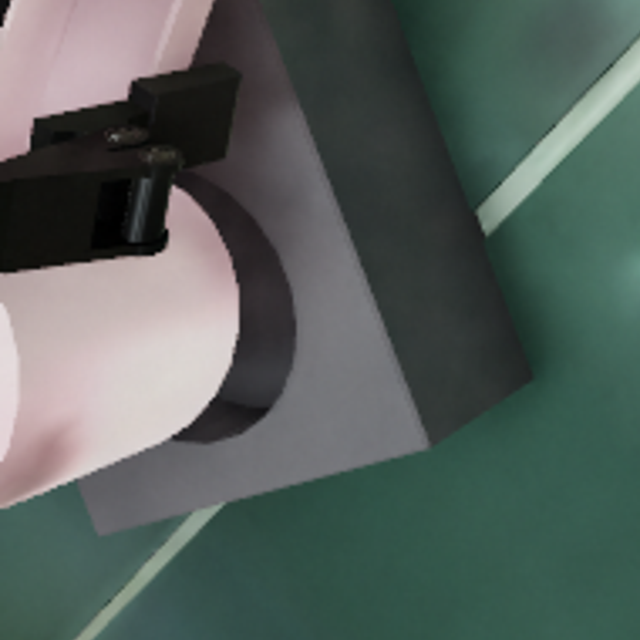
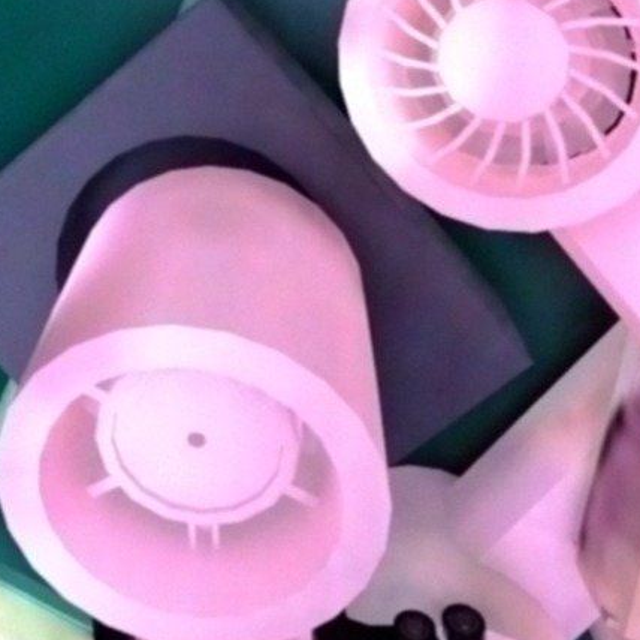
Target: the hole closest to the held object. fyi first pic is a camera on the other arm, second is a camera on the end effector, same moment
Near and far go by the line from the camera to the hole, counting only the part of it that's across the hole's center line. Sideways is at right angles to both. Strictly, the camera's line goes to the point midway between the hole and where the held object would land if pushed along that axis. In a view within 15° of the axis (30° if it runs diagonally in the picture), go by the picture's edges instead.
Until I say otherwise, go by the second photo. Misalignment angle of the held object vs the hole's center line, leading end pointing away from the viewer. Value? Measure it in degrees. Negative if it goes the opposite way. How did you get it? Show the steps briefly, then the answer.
Leading end at [218, 296]
30 mm back along its center line: [201, 407]
If it were straight, that would be at [202, 380]
The difference has a component of 27.2 px away from the viewer
At about 5.44 px/mm, that's 27.2 / 5.44 = 5.0 mm
Its tail end leans asin(5.0 / 30) = 10° that way, so its leading end points toward the viewer
Final answer: -10
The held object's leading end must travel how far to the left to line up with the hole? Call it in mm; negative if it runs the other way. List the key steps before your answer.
Leading end at [218, 296], hole at [194, 276]
Gap along the axis ≈ 8.4 mm
Pushed straight in, it lands at [222, 278]
Its miss has a component of 27.4 px to the right
Scale that way ≈ 4.55 px/mm
Offset = 27.4 / 4.55 = 6.0 mm
Final answer: 6.0
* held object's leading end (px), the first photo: [111, 308]
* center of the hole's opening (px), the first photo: [171, 305]
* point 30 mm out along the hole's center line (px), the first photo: [31, 368]
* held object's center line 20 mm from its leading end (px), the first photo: [20, 335]
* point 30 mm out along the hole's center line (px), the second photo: [174, 350]
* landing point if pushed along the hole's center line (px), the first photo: [149, 292]
